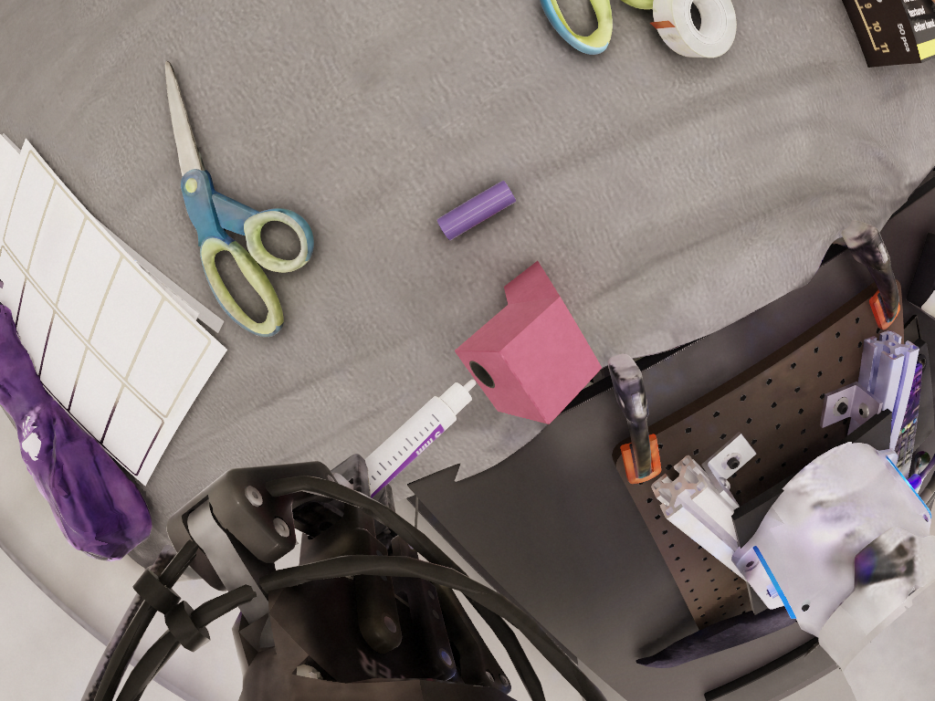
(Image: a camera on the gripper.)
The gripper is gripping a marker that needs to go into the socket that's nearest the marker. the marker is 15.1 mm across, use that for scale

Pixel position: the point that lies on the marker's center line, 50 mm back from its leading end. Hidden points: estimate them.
[397, 452]

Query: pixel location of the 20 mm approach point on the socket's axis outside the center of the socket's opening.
[453, 400]

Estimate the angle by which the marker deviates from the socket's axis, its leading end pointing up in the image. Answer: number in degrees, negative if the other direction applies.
0.9

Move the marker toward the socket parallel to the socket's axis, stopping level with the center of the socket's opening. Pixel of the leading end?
[486, 370]

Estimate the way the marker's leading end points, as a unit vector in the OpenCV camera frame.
[0.70, -0.64, 0.31]

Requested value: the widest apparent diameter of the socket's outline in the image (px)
31 px

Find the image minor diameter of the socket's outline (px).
10 px

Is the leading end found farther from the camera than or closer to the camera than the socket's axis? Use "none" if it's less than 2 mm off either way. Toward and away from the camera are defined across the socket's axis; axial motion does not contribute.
closer

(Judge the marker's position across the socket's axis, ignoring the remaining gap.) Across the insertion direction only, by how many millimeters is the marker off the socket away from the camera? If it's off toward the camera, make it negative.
-9.8 mm

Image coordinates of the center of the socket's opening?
[482, 374]

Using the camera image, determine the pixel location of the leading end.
[474, 380]
